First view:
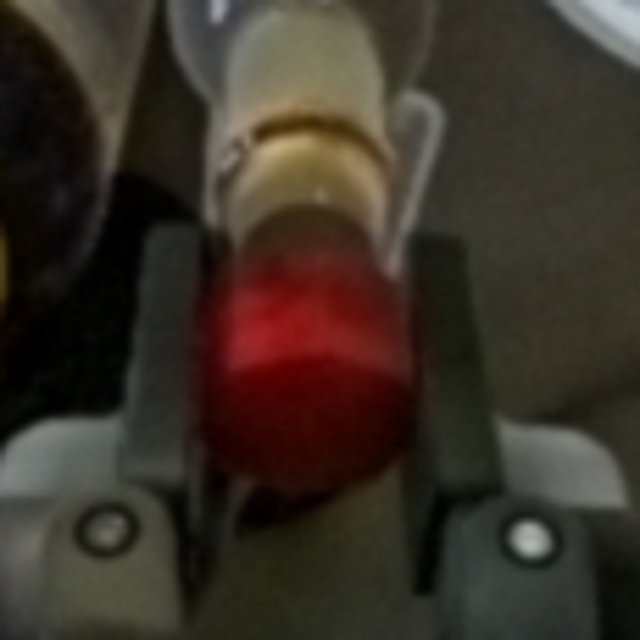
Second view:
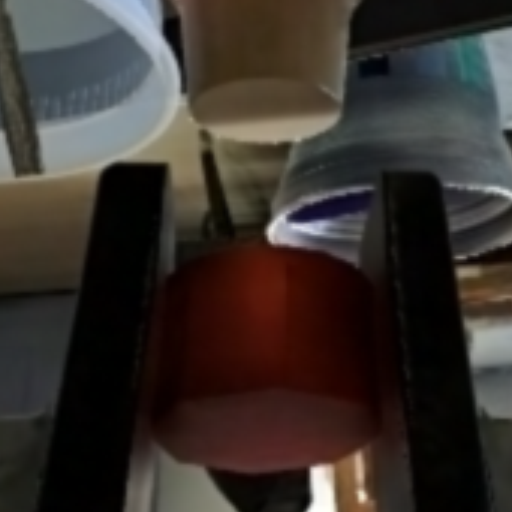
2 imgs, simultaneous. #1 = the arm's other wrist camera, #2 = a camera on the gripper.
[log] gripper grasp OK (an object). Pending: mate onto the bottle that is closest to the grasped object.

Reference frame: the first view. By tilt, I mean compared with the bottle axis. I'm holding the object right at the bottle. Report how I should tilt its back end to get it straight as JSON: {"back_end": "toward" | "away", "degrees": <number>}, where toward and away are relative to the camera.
{"back_end": "toward", "degrees": 13}
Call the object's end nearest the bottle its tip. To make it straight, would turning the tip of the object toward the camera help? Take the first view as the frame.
No
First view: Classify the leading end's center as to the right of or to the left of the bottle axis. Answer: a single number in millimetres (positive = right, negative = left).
0
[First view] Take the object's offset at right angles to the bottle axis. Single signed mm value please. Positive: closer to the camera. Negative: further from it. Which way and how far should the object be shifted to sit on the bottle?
-5
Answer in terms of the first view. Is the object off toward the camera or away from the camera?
toward the camera
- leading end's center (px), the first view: [307, 326]
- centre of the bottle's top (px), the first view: [306, 263]
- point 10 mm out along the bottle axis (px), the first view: [307, 306]
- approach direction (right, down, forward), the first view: [0.01, -0.53, 0.85]
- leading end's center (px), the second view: [266, 300]
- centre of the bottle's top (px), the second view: [265, 113]
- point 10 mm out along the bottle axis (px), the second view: [264, 193]
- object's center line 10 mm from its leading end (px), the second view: [265, 389]
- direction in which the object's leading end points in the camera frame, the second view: [-0.04, -0.74, 0.67]
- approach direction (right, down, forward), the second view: [-0.03, -0.88, 0.48]
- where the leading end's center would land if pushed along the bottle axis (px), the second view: [268, 129]
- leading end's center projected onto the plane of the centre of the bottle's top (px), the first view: [304, 232]
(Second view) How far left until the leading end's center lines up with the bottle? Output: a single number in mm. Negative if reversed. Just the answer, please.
0
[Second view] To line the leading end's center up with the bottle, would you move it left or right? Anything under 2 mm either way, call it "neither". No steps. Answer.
neither
